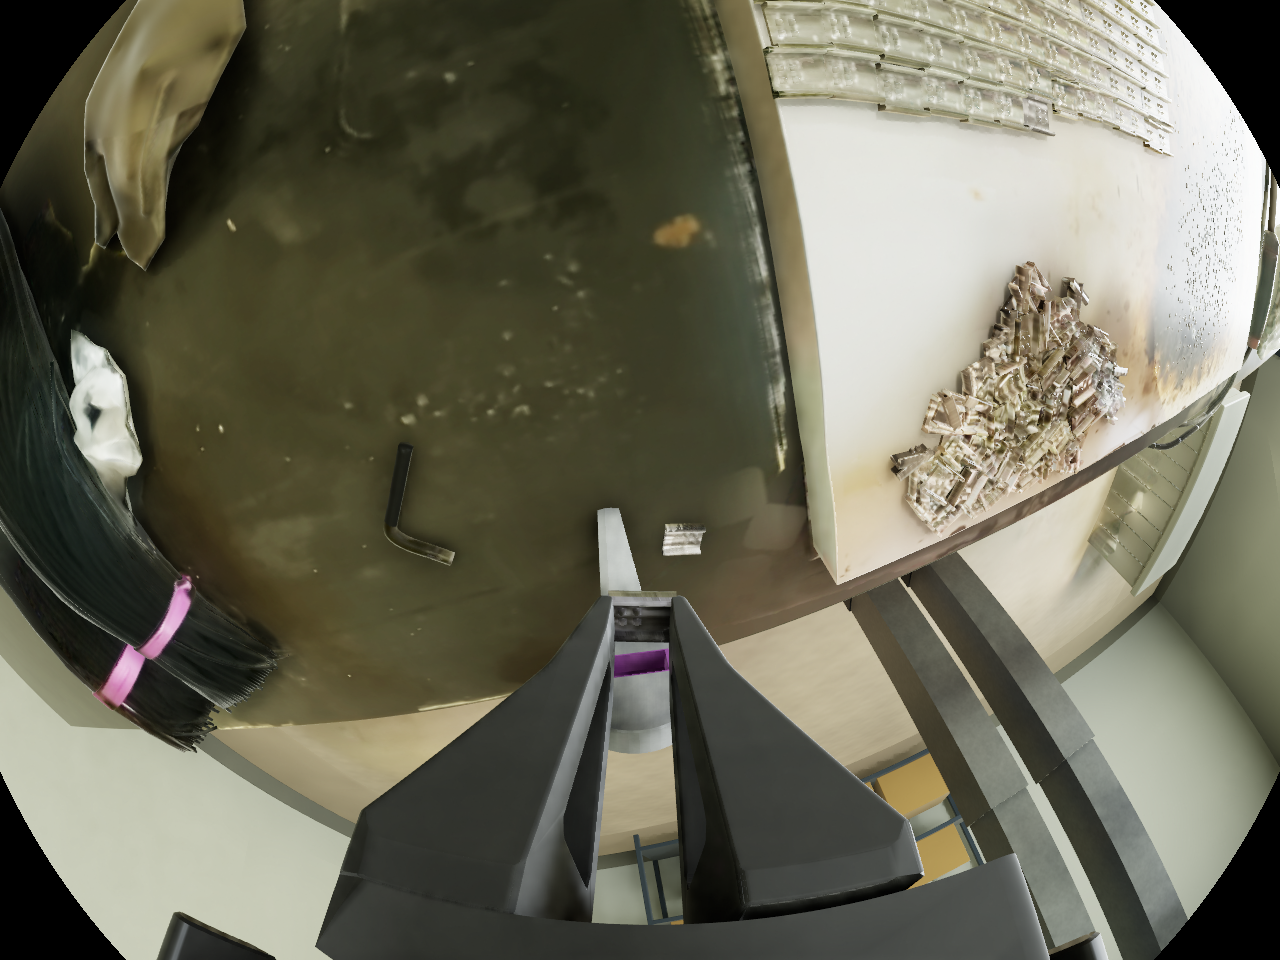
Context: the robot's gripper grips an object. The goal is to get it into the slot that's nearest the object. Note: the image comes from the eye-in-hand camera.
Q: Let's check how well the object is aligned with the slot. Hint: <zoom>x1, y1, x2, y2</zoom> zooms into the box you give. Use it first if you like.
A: <zoom>580, 570, 750, 740</zoom>
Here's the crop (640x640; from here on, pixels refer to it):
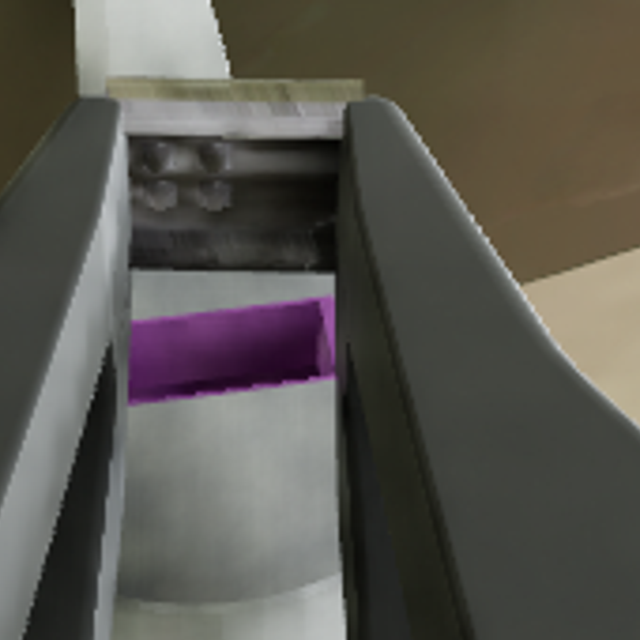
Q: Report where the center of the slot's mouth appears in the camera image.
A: (199, 354)
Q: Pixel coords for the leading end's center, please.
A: (234, 257)
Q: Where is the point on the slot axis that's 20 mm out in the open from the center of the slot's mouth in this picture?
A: (188, 164)
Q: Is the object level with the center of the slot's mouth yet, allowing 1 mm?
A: no
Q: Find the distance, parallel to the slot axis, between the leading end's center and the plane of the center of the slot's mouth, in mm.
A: 11.9 mm
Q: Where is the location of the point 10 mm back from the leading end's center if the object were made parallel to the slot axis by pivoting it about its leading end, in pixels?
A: (231, 153)
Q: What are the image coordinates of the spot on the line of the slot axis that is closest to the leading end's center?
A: (193, 247)
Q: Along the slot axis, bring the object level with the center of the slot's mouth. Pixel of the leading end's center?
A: (237, 363)
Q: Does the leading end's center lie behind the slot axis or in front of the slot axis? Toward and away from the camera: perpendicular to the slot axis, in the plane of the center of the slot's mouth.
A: in front
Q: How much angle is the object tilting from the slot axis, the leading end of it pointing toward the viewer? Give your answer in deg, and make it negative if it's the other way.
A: 6
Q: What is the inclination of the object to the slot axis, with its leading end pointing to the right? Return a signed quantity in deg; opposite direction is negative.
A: -1
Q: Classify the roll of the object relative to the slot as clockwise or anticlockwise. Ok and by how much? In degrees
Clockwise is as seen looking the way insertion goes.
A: clockwise, 10°
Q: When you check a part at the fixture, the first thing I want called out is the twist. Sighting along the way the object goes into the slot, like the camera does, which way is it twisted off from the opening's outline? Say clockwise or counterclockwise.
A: clockwise
